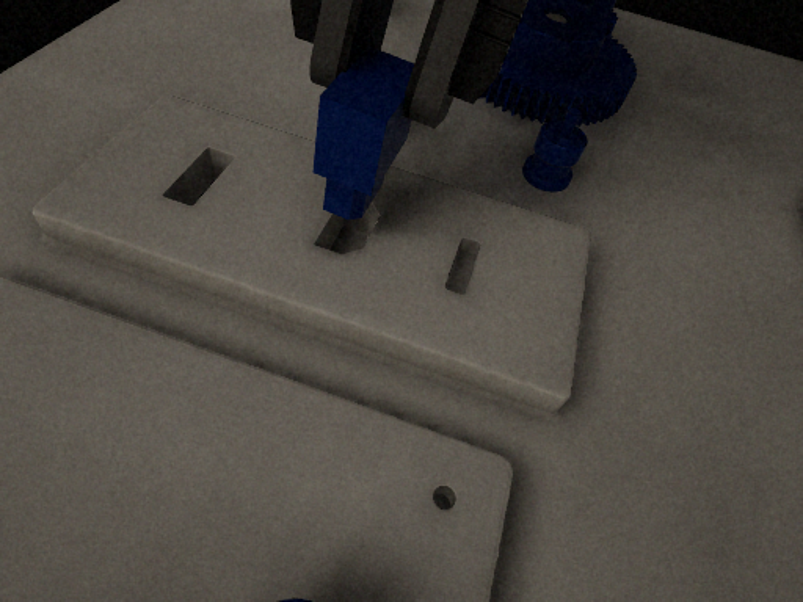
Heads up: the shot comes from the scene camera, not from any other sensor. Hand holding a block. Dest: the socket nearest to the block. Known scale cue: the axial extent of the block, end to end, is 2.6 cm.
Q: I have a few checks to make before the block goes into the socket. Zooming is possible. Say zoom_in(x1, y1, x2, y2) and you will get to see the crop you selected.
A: zoom_in(250, 40, 510, 300)
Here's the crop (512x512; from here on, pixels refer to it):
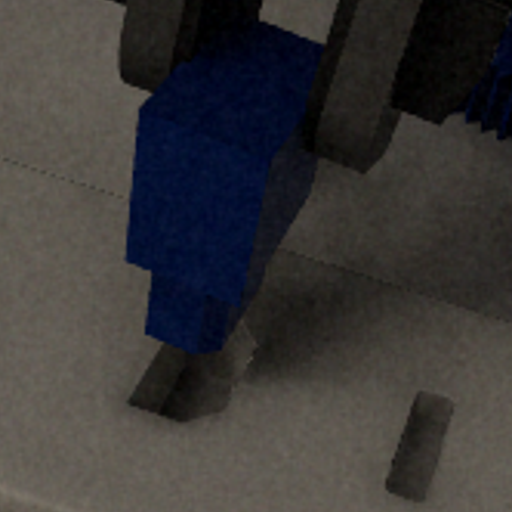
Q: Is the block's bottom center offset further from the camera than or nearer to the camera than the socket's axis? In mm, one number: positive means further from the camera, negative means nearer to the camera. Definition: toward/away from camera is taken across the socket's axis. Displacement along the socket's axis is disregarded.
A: 0.5
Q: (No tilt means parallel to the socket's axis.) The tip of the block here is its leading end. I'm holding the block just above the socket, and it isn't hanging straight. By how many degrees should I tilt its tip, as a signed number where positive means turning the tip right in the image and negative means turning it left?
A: 3.9°
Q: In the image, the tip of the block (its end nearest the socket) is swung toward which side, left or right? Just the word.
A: left
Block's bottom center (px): [209, 302]
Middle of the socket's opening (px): [199, 362]
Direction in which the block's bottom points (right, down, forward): [-0.20, 0.60, 0.78]
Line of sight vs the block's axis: 49.1°
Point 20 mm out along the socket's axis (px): [211, 219]
